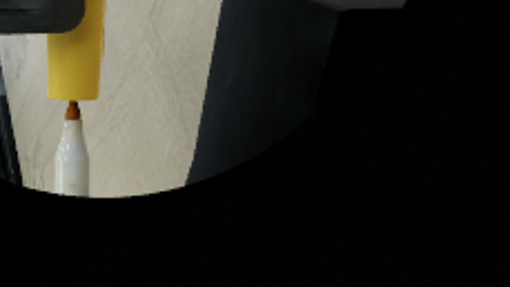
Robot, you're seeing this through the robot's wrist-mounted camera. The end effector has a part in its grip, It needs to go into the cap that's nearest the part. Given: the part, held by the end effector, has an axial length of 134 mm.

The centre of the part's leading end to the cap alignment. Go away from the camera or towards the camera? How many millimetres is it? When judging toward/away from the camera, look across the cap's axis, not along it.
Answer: Unclear from this view: somewhere between 16 mm towards and 1 mm towards. A closer look or another angle would help.
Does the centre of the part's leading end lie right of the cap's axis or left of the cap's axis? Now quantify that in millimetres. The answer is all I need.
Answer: 0 mm
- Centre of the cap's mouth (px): (73, 97)
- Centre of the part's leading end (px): (73, 98)
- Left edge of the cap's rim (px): (51, 97)
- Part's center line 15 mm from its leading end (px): (72, 164)
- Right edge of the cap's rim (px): (95, 97)
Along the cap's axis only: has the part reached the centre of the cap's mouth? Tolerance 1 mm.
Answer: Yes
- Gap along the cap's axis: 1 mm
